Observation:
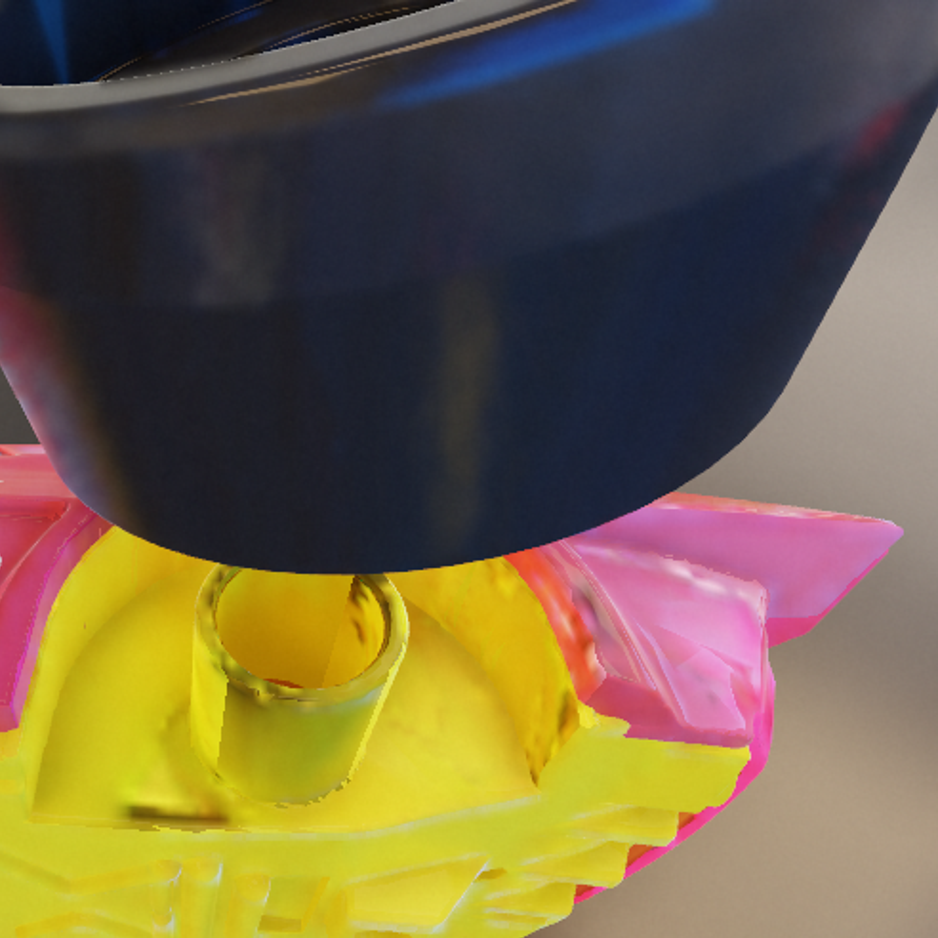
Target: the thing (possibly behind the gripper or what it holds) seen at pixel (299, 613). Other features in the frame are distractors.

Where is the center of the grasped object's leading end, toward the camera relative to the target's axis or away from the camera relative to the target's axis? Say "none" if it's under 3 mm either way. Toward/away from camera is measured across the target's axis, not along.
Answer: none
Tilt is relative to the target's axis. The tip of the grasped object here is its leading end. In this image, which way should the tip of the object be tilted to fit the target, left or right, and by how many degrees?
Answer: Left, 12.1 degrees
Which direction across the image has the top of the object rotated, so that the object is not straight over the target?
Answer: Left
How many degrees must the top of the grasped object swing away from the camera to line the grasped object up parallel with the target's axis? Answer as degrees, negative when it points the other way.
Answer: -4.6
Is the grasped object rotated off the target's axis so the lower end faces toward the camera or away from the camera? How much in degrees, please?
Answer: toward, 4.6°
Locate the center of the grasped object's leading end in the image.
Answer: (360, 336)
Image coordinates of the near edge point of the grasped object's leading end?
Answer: (300, 579)
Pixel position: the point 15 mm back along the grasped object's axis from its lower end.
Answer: (352, 85)
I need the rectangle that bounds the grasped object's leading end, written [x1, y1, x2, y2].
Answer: [40, 177, 799, 578]
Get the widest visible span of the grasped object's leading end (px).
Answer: 768 px
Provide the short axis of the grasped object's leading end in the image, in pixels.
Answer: 389 px
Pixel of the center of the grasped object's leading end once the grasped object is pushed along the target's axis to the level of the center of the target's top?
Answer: (300, 613)
